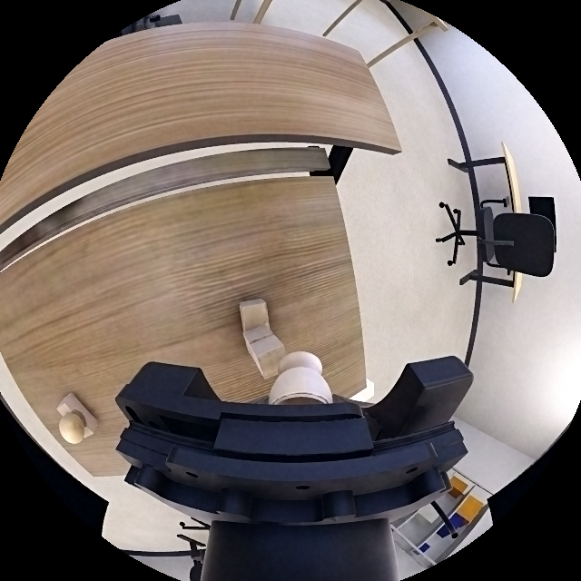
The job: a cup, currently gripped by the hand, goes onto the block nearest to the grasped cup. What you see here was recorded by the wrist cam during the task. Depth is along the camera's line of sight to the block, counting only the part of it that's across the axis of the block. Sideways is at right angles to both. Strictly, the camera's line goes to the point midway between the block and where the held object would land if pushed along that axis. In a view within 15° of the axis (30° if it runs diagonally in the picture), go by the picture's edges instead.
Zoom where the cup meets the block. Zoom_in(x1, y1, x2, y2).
zoom_in(210, 270, 360, 420)
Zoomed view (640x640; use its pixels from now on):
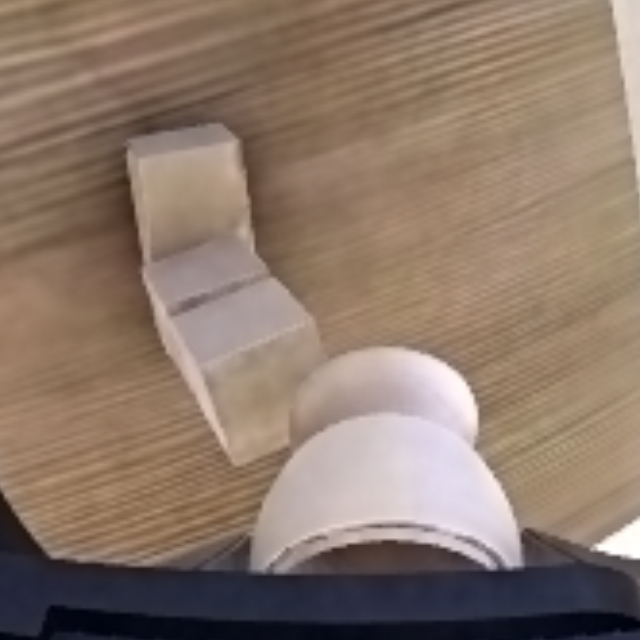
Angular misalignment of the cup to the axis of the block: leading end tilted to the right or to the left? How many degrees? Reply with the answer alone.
23.7 deg right
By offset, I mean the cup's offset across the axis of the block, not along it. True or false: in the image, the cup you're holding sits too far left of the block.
False
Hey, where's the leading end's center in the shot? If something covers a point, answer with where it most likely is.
(383, 424)
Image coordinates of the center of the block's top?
(275, 397)
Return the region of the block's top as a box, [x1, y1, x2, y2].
[197, 319, 346, 470]
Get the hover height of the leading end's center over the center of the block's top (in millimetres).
20.9
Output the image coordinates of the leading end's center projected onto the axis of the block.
(309, 441)
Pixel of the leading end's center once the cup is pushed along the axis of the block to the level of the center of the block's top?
(344, 382)
